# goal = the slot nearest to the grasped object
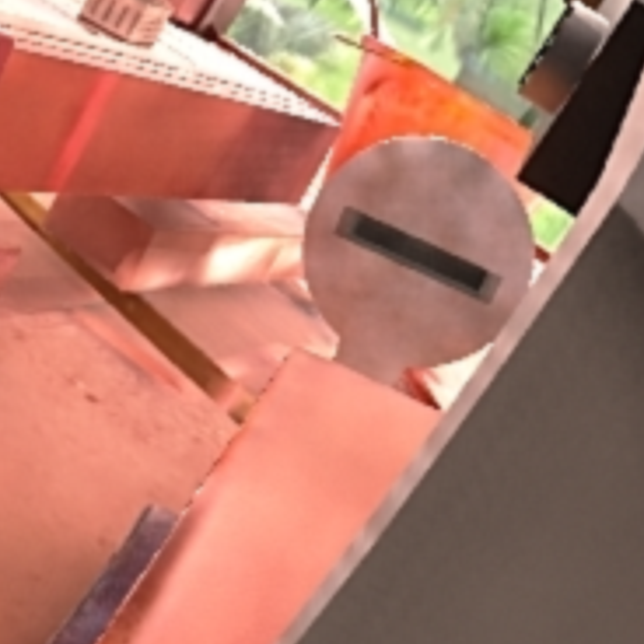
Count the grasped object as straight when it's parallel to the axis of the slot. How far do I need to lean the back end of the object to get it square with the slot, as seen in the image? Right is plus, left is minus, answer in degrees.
3°
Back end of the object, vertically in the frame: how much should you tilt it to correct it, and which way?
3°, up
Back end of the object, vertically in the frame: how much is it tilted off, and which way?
3°, down
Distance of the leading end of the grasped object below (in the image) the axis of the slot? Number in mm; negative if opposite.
17
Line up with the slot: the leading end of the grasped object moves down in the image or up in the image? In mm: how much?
up, 17 mm
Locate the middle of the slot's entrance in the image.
(418, 255)
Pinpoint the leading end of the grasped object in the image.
(394, 408)
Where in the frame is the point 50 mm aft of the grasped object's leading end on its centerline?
(374, 488)
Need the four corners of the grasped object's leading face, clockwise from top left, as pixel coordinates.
(295, 341), (508, 442), (490, 472), (280, 373)
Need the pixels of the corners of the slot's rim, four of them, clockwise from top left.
(355, 211), (491, 274), (480, 298), (344, 236)
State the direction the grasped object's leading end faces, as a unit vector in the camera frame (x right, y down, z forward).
[0.21, -0.26, 0.94]
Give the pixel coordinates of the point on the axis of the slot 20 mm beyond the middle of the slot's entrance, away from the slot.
(417, 262)
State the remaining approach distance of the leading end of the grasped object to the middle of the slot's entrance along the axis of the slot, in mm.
Hard to tell when looking along the axis: roughly 143 to 186 mm. A side view would help.
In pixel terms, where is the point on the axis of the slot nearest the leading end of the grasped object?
(406, 353)
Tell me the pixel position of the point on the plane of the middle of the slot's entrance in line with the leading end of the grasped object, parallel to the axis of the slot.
(411, 289)
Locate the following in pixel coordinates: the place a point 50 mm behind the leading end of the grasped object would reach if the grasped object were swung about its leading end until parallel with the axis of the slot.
(384, 477)
